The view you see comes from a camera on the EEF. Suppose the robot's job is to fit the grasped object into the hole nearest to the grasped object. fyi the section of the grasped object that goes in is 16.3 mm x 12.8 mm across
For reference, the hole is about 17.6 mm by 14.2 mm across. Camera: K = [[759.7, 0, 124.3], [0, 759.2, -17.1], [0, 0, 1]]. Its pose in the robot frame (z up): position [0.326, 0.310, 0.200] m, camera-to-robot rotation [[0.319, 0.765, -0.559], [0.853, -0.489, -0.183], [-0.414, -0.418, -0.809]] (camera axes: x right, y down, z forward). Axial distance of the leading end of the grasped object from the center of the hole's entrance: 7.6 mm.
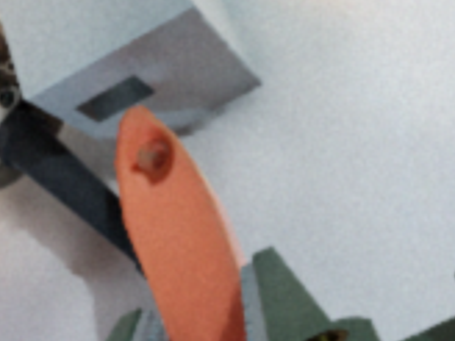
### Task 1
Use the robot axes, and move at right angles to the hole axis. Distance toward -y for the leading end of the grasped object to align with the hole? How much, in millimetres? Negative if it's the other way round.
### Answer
4
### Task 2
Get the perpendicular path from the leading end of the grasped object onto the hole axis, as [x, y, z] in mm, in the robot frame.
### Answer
[0.0, -3.9, 1.0]
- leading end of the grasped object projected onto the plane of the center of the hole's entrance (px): (130, 93)
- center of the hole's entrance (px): (115, 99)
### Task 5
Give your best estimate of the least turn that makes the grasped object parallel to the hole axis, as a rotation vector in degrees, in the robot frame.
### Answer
[0, 13, -1]
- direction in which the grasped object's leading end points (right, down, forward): [-0.23, -0.64, 0.73]
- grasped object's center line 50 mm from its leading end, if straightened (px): (220, 328)
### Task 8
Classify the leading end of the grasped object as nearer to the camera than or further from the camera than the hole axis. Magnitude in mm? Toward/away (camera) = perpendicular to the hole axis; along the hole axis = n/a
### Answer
0 mm
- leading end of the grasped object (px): (140, 120)
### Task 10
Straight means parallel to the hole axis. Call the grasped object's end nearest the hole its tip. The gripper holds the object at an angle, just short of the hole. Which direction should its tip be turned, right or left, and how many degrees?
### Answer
Left, 2 degrees
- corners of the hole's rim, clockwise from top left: (72, 108), (134, 74), (156, 92), (98, 123)
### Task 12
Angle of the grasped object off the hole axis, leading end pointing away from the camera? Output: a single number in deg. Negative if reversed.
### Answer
13
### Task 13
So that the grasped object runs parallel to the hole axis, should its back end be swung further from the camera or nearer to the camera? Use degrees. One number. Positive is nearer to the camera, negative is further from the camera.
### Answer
-13
